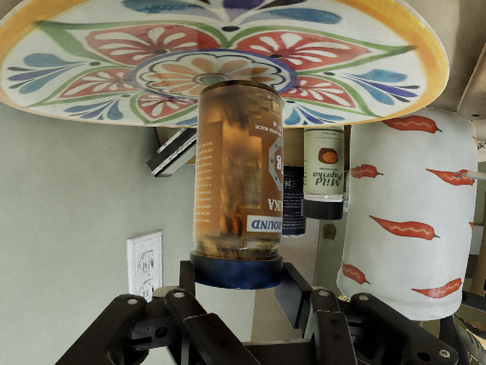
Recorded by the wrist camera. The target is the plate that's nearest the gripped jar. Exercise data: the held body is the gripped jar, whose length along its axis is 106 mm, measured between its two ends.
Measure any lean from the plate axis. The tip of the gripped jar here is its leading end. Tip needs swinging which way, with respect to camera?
Toward the camera.
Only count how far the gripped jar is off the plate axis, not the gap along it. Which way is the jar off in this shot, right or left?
It's off to the right.
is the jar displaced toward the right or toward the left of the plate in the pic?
toward the right
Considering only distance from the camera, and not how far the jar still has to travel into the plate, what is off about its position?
It is too close to the camera
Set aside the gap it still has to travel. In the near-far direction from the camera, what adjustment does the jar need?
Move it farther from the camera.
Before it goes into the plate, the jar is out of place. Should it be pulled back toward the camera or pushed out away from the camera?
Pushed out
